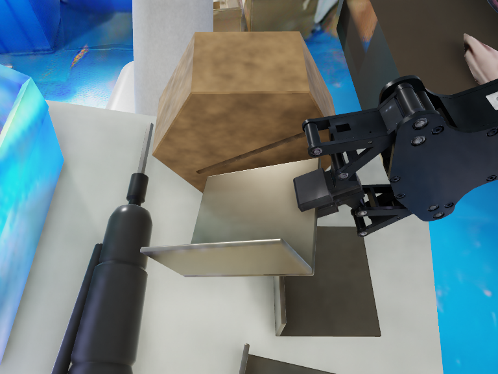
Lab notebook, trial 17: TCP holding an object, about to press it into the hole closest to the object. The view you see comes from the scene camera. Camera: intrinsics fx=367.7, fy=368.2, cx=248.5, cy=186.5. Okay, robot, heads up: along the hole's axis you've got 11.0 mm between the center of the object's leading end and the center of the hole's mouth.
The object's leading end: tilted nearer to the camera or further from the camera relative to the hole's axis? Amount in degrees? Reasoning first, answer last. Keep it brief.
Leading end at (259, 168)
50 mm back along its center line: (247, 241)
If it were straight, that would be at (264, 241)
The difference has a component of 0.5 px further from the camera
At about 0.71 px/mm, that's 0.5 / 0.71 = 0.7 mm
Its tail end leans asin(0.7 / 50) = 1° that way, so its leading end points nearer to the camera
Answer: 1 degree nearer
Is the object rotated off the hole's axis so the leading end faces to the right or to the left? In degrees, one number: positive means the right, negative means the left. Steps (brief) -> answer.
Leading end at (259, 168)
50 mm back along its center line: (247, 241)
If it were straight, that would be at (264, 241)
The difference has a component of 16.5 px to the left
At about 1.78 px/mm, that's 16.5 / 1.78 = 9.3 mm
Its tail end leans asin(9.3 / 50) = 11° that way, so its leading end points to the right
Answer: 11
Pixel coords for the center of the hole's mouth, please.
(248, 154)
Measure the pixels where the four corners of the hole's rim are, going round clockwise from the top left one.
(195, 171), (306, 130), (309, 135), (199, 174)
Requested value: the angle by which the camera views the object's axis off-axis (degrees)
57
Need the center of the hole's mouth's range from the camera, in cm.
23.9 cm
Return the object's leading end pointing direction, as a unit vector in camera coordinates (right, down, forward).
[0.15, -0.85, 0.50]
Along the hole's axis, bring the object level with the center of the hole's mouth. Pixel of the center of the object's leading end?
(258, 154)
